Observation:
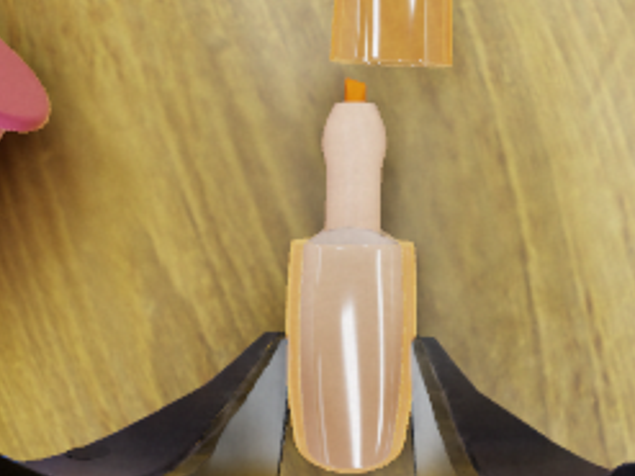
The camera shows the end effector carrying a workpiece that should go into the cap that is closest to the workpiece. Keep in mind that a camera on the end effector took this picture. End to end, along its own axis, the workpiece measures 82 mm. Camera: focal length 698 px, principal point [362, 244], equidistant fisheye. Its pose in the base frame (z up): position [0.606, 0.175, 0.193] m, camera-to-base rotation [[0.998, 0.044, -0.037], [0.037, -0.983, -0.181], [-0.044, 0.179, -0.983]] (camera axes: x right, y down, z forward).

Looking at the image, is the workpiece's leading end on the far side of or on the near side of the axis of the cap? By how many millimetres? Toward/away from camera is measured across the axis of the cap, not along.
Hard to tell from this view: probably between 17.0 mm to the near side and 11.0 mm to the far side. I'd look again from closer, or from another side.
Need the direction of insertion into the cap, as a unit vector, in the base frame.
[0.00, 1.00, 0.00]
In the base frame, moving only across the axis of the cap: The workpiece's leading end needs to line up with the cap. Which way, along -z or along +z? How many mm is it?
Can't tell exactly from this view: somewhere between 11.0 mm -z and 18.0 mm +z. A closer look or another angle would help.
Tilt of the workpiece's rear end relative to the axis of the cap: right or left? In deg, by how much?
1 degree right
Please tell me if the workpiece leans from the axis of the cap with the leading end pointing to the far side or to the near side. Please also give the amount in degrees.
5 degrees to the far side
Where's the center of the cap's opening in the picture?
[390, 63]
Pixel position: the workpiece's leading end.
[355, 78]
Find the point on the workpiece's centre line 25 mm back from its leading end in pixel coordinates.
[353, 200]
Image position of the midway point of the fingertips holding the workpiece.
[350, 322]
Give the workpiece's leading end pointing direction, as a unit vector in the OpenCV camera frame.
[0.02, -1.00, -0.09]
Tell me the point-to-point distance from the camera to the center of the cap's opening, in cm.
14.5 cm
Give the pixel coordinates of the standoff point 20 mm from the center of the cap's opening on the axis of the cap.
[386, 159]
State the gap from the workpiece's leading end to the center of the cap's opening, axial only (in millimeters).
3.4
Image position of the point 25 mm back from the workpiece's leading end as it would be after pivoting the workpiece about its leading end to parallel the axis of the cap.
[351, 199]
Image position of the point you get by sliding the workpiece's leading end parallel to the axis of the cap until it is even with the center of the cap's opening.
[356, 61]
